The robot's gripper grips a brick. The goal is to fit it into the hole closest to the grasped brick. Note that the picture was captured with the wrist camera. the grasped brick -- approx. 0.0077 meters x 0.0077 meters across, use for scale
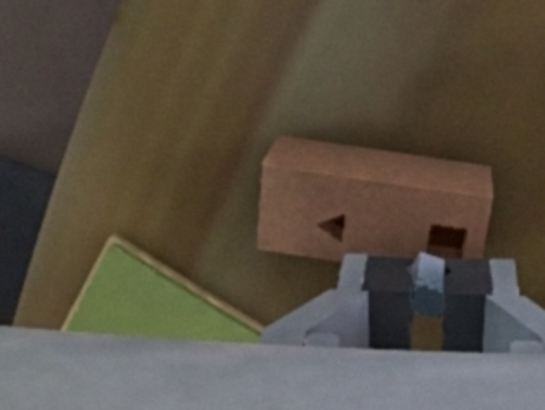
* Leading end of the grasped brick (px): [430, 270]
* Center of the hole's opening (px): [446, 243]
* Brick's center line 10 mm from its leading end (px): [428, 298]
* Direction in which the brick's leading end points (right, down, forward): [-0.01, -0.53, 0.85]
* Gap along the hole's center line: 7 mm
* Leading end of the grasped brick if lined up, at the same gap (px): [446, 258]
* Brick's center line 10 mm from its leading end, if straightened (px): [428, 292]
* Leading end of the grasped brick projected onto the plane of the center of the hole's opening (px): [430, 255]

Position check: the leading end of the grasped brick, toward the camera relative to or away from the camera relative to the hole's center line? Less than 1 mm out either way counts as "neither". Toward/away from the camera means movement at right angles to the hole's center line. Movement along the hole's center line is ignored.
Away

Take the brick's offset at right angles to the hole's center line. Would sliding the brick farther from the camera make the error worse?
Yes

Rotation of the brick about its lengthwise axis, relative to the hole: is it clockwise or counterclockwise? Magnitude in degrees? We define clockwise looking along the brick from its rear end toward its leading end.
Clockwise, 12.6 deg

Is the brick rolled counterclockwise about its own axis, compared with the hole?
No

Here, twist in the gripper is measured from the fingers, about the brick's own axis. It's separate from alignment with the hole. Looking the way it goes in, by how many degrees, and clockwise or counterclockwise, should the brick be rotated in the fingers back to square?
It should be rotated 19.5° counterclockwise back to square.

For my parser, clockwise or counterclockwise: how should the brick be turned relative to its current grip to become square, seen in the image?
counterclockwise

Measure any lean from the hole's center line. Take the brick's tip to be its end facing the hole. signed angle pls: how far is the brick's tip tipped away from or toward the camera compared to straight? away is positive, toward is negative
-8.4°

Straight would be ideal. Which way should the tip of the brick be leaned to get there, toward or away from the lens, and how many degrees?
Away from the lens, 8.4°
